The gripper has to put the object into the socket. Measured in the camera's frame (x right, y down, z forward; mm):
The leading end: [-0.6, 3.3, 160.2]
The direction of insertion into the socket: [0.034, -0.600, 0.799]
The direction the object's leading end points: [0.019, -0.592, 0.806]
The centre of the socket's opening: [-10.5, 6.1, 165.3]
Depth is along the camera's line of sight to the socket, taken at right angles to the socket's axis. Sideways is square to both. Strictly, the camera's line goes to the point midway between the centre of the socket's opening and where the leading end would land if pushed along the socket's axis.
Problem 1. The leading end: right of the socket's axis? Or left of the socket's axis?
right
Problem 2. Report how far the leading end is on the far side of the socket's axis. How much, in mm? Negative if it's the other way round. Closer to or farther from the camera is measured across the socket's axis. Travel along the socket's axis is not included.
-6
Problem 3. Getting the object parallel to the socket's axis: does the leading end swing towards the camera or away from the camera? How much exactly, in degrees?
1 degree towards
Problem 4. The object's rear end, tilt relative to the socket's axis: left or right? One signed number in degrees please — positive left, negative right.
-1
